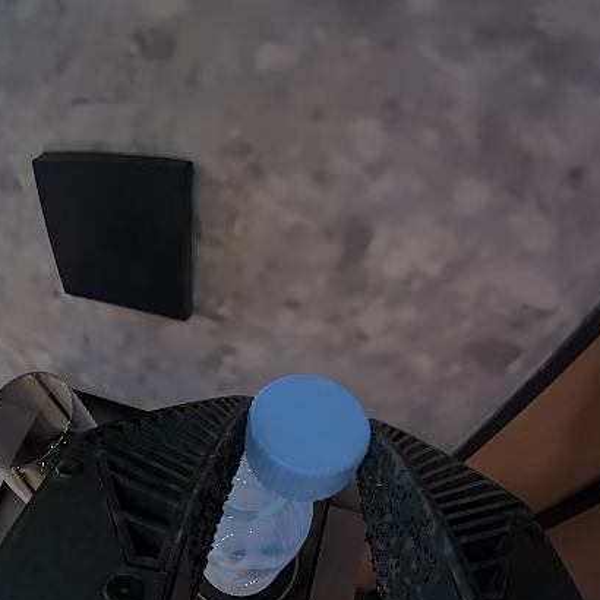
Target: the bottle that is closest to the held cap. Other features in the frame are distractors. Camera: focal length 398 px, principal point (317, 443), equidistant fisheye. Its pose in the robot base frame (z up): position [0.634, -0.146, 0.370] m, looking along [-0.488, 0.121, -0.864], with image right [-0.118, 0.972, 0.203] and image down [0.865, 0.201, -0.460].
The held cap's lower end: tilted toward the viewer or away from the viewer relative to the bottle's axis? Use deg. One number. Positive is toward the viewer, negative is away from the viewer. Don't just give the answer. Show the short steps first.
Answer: If it were straight, the held cap would be seen about 28° from end-on
It's seen about 33° from end-on
Its top leans 33 - 28 = 5° away from the viewer, so its lower end points toward the viewer
=> +5
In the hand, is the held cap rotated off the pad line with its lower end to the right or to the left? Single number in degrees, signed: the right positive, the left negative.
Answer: 0
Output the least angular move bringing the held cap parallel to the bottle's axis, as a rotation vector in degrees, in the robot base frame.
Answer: [0, 5, 0]
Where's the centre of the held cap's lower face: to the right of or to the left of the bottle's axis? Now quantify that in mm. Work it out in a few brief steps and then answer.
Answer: Lower end at (301, 449), bottle at (249, 466)
Gap along the axis ≈ 30.1 mm
Pushed straight on, it lands at (286, 490)
Its miss has a component of 41.1 px to the right
Scale that way ≈ 2.98 px/mm
Offset = 41.1 / 2.98 = 13.8 mm
=> 13.8 mm right
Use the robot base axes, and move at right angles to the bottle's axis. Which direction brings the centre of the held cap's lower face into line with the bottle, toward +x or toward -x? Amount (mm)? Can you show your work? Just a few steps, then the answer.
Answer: Move to the right ≈ -13.8 mm, along [0.04, 1.00, 0.00]
Move away from the viewer ≈ 5.4 mm, along [-1.00, 0.04, 0.00]
x: -13.8 × 0.04 + 5.4 × -1.0 = -6.0 mm
=> 6.0 mm -x
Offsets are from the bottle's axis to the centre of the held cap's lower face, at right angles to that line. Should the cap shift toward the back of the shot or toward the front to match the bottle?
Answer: Toward the back
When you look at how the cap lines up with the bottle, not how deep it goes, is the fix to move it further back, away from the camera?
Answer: Yes
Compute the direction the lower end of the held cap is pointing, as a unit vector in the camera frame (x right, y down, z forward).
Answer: [-0.21, 0.53, 0.82]
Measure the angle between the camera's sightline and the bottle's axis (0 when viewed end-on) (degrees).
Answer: 24
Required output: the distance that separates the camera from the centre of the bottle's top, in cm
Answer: 13.5 cm
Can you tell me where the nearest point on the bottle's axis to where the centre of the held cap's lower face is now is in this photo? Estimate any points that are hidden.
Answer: (255, 420)
